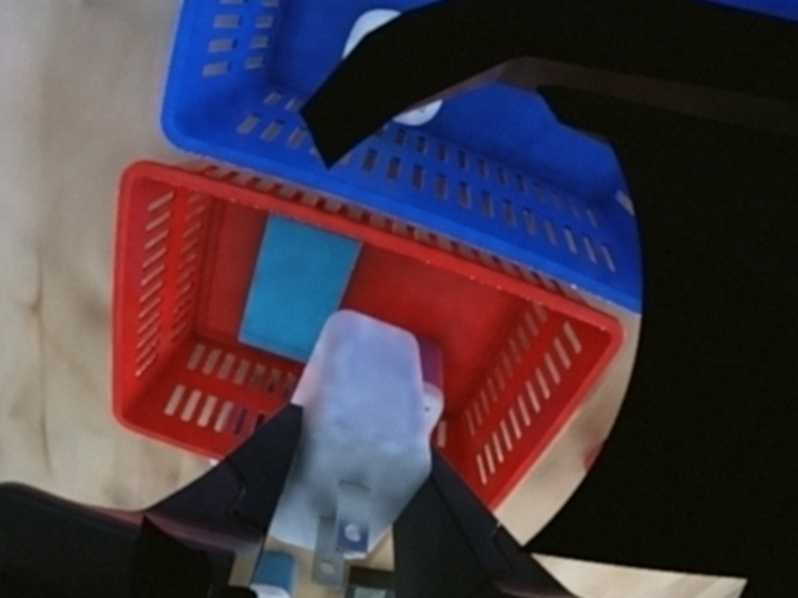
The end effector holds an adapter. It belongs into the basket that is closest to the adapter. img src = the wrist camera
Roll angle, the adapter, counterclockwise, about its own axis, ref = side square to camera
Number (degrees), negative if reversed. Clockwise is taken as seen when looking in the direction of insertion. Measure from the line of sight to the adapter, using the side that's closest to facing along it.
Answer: -19
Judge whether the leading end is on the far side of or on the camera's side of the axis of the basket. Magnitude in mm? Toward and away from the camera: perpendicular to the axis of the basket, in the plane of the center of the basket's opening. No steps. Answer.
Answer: camera's side, 16 mm
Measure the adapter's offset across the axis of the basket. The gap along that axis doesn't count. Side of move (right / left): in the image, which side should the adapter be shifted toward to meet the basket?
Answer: Left
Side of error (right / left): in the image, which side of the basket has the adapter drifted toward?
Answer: Right
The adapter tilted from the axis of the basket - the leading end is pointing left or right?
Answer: left
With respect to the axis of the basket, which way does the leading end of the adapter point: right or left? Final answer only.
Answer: left
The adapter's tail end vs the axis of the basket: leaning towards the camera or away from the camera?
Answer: towards
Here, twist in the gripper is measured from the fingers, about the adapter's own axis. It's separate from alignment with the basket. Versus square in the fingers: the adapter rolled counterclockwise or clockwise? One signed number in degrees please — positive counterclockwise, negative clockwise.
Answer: -5
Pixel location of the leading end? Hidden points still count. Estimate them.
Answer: [351, 375]
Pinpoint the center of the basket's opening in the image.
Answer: [334, 386]
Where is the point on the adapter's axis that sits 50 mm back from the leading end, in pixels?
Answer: [342, 518]
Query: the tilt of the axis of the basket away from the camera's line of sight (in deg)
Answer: 41°
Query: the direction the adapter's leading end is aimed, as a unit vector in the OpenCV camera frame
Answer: [0.06, -0.56, 0.83]
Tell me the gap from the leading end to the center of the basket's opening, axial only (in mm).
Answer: 13 mm
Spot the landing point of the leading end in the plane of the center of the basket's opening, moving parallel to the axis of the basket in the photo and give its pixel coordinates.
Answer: [356, 348]
